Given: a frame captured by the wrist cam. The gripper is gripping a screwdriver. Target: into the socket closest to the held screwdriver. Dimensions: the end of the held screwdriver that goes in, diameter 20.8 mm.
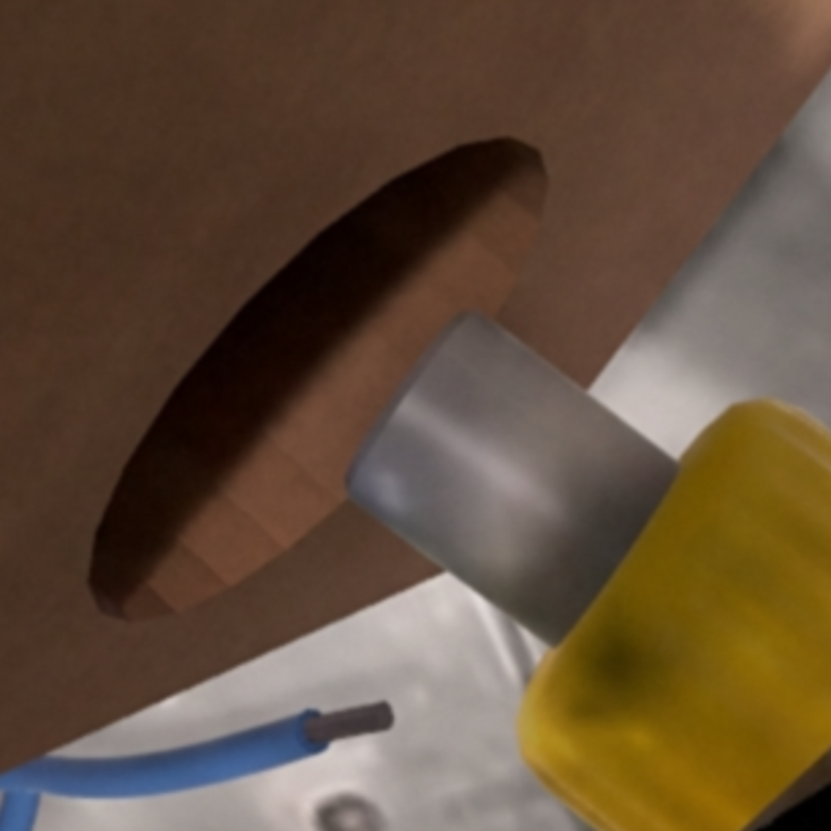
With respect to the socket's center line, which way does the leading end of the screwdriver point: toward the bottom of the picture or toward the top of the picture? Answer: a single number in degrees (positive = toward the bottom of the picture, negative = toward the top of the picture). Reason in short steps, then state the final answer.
Leading end at x=400, y=394
20 mm back along its center line: x=758, y=661
If it were straight, that would be at x=735, y=697
The difference has a component of 43.8 px toward the top of the picture
At about 22.68 px/mm, that's 43.8 / 22.68 = 1.9 mm
Its back end leans asin(1.9 / 20) = 5° that way, so its leading end points toward the bottom of the picture
So: 5
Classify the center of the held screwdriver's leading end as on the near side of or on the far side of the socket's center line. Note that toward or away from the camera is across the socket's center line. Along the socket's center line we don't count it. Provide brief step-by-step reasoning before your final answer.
Leading end at x=400, y=394, socket at x=332, y=390
Gap along the axis ≈ 1.5 mm
Pushed straight in, it lands at x=376, y=372
Its miss has a component of 20.3 px to the far side
Scale that way ≈ 7.24 px/mm
Offset = 20.3 / 7.24 = 2.8 mm
So: Far side
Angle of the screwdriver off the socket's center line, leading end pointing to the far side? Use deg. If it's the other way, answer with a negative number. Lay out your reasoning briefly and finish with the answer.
If it were straight, the screwdriver would be seen about 73° from end-on
It's seen about 85° from end-on
Its back end leans 85 - 73 = 12° to the far side, so its leading end points to the near side
So: -12
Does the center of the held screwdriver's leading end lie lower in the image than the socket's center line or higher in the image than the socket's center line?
Higher
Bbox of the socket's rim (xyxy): [88, 140, 547, 620]
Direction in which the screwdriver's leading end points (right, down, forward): [-0.80, -0.60, -0.08]
